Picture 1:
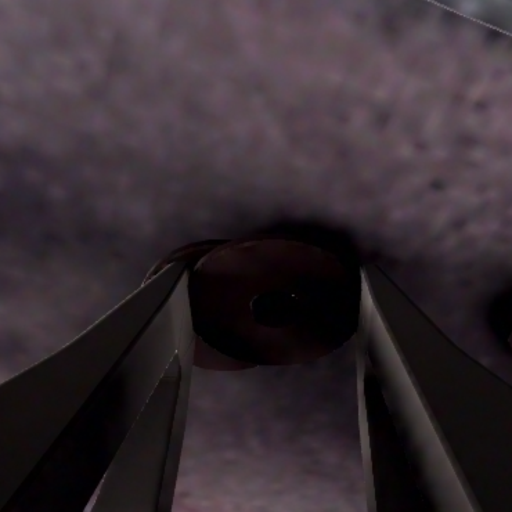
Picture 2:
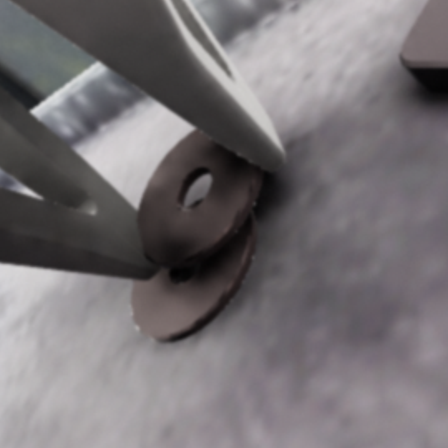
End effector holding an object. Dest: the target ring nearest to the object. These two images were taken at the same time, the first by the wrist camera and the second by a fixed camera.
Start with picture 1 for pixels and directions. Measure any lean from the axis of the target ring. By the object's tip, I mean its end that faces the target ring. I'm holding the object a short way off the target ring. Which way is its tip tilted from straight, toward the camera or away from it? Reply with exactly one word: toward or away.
toward

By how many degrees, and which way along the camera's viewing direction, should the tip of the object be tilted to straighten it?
5° away from the camera

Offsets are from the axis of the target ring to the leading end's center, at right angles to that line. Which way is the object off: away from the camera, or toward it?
toward

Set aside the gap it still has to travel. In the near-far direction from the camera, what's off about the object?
It's too near the camera.

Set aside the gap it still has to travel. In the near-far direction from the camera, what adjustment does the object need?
Move it farther from the camera.

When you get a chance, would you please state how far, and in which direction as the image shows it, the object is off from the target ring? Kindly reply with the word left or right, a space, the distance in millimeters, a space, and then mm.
right 8 mm

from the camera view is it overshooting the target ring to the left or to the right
to the right

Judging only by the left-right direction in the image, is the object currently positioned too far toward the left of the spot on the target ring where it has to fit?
No
